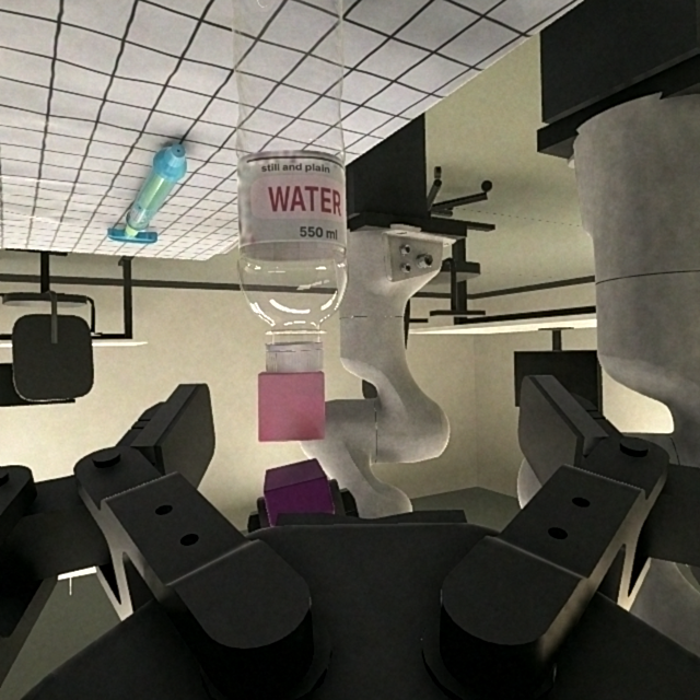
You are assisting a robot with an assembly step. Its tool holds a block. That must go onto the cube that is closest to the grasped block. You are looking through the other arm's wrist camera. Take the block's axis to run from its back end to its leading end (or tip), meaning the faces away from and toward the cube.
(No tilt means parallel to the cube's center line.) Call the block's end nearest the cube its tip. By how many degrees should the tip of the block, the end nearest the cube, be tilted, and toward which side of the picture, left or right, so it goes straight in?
10.8° to the right

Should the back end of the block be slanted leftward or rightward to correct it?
It should be slanted leftward.

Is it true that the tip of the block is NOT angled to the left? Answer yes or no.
no

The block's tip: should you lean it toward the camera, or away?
toward

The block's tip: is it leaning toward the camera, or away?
away

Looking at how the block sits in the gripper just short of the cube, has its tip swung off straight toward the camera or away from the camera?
Its tip has swung 2.3° away from the camera.
